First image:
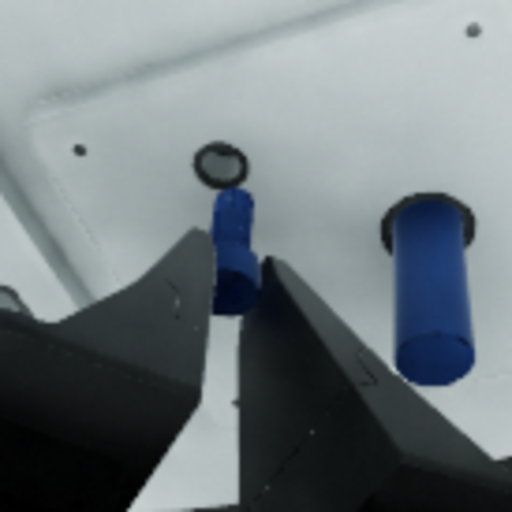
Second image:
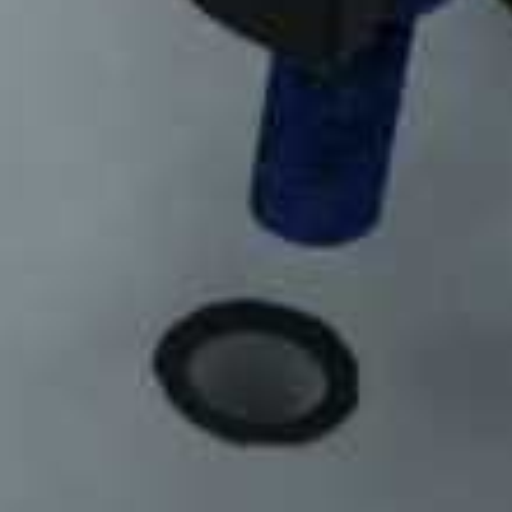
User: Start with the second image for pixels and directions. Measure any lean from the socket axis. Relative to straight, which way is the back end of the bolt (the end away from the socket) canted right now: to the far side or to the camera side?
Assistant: Far side

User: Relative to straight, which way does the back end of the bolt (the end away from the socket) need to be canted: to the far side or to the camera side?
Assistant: Camera side

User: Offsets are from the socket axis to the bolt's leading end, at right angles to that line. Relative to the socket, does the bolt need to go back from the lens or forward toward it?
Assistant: Forward toward the lens, 4.3 mm.

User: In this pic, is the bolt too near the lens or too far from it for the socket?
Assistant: Too far

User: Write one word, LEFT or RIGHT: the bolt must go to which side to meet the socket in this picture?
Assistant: LEFT
